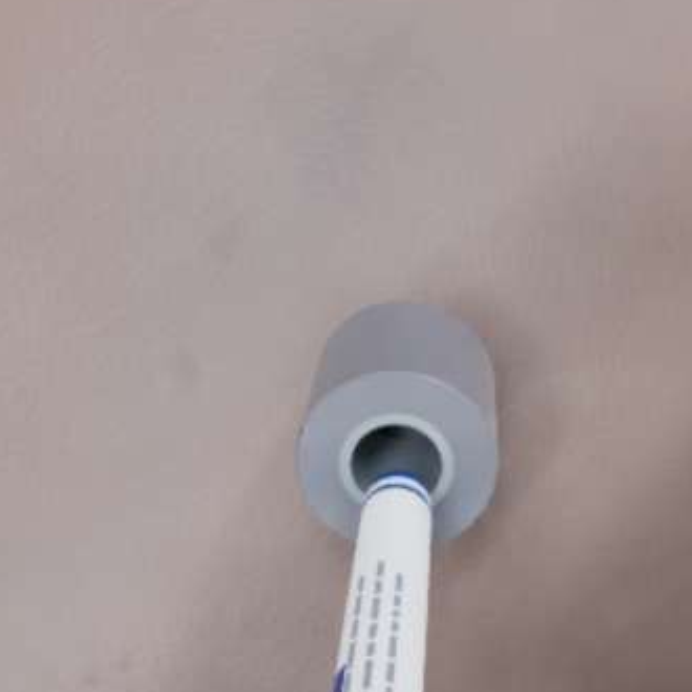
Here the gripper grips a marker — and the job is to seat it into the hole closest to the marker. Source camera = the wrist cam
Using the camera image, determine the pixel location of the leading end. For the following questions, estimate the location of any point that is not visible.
[398, 494]

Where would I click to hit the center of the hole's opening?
[396, 466]

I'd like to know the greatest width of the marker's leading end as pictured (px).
58 px

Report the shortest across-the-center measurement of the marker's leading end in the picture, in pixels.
51 px

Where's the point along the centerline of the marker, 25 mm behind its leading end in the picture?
[392, 557]

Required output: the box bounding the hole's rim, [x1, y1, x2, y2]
[350, 424, 442, 506]

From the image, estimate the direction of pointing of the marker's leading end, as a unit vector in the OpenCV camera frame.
[0.03, -0.45, 0.89]

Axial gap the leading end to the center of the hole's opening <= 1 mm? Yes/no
Yes

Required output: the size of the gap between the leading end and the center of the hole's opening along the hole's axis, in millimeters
0 mm

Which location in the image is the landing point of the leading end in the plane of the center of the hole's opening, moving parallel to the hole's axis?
[398, 494]

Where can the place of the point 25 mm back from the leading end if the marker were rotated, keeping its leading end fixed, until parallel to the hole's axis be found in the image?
[393, 558]

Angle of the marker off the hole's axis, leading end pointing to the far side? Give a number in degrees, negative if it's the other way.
0

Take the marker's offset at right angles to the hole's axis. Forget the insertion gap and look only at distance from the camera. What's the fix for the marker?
Move it toward the camera.

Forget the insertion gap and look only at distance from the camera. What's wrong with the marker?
Too far from the camera.

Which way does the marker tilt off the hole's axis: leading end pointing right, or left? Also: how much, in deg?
0°

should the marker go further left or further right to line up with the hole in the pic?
further left

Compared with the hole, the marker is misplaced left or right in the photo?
Right
